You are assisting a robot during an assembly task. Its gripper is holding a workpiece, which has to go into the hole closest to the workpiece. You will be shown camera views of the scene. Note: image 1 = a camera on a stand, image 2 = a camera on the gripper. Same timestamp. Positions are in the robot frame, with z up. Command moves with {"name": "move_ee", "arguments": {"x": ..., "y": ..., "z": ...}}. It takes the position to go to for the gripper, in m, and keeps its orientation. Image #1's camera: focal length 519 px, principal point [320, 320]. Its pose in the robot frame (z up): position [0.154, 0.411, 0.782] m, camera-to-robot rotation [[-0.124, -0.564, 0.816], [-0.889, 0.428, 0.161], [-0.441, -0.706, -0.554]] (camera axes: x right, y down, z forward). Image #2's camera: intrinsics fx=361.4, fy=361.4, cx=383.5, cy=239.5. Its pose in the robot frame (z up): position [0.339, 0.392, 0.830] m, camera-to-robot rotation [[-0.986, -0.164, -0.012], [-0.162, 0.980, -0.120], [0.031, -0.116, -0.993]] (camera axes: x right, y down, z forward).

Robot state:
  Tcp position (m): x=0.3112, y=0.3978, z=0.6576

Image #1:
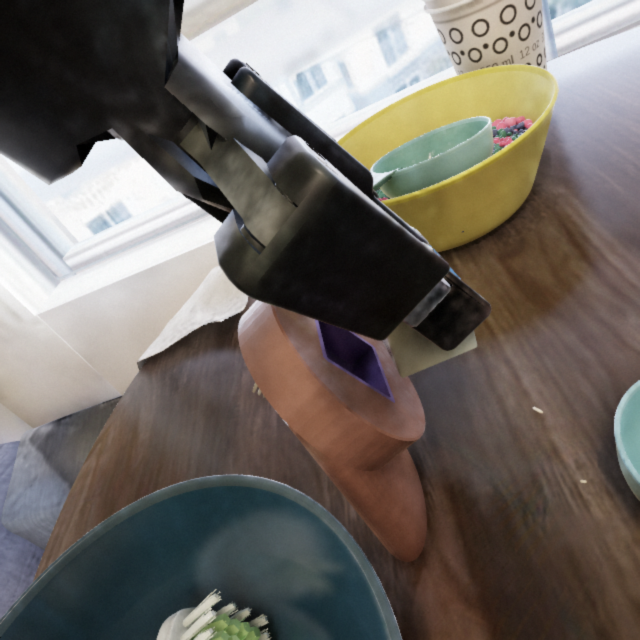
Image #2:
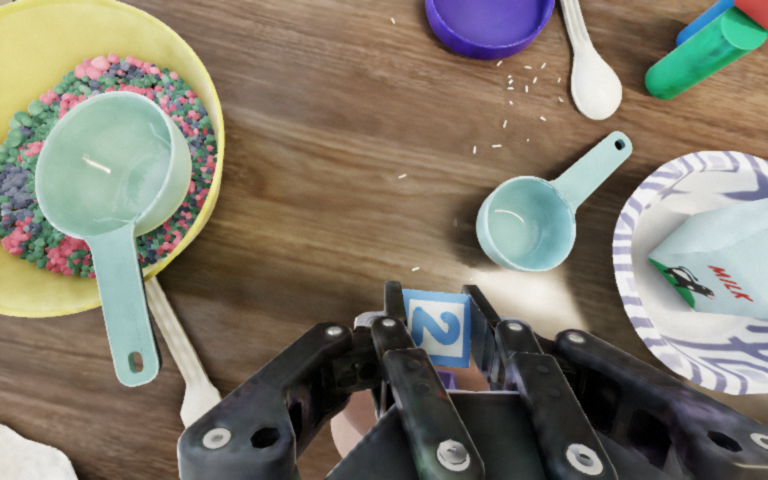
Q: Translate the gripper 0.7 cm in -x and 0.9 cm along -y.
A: {"name": "move_ee", "arguments": {"x": 0.3042, "y": 0.3888, "z": 0.6576}}
